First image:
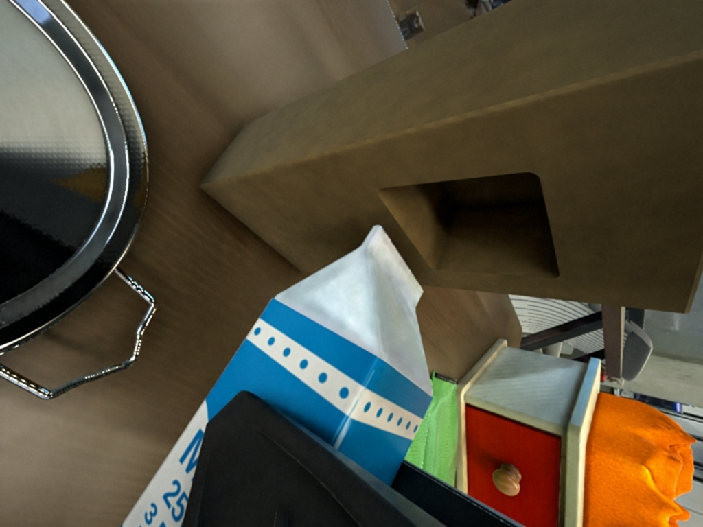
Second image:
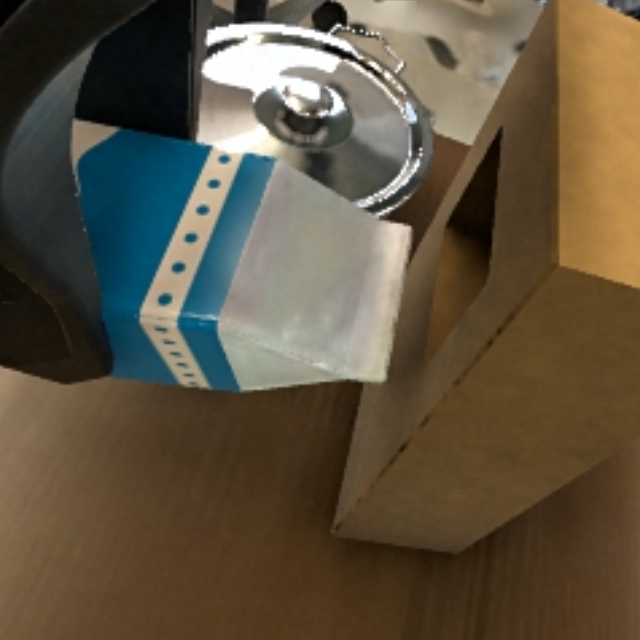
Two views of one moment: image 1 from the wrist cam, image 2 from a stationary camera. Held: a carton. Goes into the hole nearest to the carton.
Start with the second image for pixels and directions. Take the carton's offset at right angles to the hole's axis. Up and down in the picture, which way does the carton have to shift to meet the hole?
Up

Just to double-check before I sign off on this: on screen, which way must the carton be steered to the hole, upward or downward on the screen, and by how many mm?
Upward, 14.3 mm

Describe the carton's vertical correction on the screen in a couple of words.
Move it up

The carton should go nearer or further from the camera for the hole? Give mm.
Nearer, 13.7 mm.

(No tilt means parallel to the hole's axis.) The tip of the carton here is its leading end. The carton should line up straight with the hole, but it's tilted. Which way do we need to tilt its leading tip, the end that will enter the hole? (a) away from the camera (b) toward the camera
a

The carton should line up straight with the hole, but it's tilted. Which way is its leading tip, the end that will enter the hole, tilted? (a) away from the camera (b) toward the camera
b

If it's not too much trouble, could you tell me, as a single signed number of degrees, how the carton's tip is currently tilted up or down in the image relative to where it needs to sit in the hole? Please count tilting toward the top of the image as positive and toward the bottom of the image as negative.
+6°
